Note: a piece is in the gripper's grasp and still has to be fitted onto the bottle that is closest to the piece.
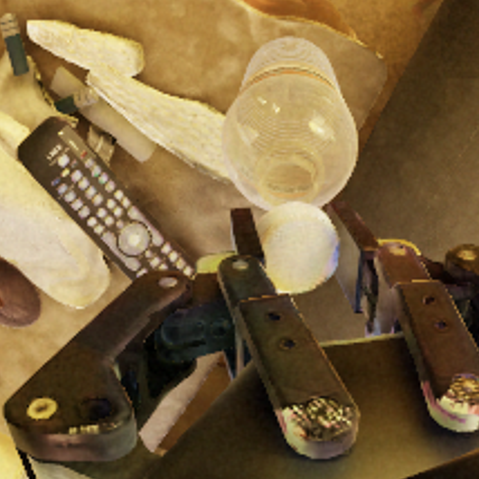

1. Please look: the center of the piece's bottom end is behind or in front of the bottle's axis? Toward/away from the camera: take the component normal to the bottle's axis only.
Behind

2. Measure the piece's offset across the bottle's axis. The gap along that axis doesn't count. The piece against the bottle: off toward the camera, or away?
away
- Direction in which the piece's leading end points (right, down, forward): [-0.01, -0.35, 0.94]
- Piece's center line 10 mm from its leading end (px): (298, 256)
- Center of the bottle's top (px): (288, 186)
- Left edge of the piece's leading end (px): (249, 245)
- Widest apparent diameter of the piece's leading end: 87 px
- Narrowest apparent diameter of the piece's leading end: 76 px

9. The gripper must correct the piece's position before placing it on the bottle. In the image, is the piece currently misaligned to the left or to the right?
To the right

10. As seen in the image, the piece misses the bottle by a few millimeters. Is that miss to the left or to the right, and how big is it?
To the right, 2 mm
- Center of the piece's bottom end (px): (292, 242)
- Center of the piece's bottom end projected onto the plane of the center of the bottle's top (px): (293, 194)
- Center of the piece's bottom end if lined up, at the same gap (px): (286, 233)

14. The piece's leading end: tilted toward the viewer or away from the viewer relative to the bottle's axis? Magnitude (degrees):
5.4 degrees away
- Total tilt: 12.5 degrees
